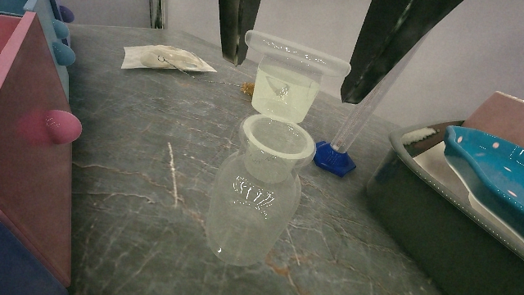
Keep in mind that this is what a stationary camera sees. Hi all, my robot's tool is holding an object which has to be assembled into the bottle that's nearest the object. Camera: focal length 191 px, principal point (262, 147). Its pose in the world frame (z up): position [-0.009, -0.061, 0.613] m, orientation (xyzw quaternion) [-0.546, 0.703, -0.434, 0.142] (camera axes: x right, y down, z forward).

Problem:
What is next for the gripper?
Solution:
Swing the object's tail end 4° toward the viewer, pivoting on its leading end. Shift the object 4.4 mm to the right and 2.4 mm toward the viewer. Then slide it straight in.

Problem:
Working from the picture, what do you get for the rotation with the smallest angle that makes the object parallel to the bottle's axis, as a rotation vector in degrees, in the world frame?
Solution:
[-2, -4, 0]

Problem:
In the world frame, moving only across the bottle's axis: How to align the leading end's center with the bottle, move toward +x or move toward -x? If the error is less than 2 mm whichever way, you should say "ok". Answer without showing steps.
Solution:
-x

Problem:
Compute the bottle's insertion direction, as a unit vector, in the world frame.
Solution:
[0.00, 0.00, -1.00]

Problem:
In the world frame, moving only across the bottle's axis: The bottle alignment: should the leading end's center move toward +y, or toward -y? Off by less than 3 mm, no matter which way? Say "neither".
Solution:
neither

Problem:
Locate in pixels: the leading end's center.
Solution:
(277, 109)

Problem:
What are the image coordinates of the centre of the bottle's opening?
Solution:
(279, 133)

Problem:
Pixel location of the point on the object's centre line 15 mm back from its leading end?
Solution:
(290, 72)

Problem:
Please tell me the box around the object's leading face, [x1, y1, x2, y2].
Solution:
[251, 98, 303, 123]

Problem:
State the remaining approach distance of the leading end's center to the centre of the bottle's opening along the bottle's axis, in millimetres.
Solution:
8.9 mm

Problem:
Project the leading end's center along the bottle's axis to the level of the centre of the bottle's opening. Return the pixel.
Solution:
(271, 127)
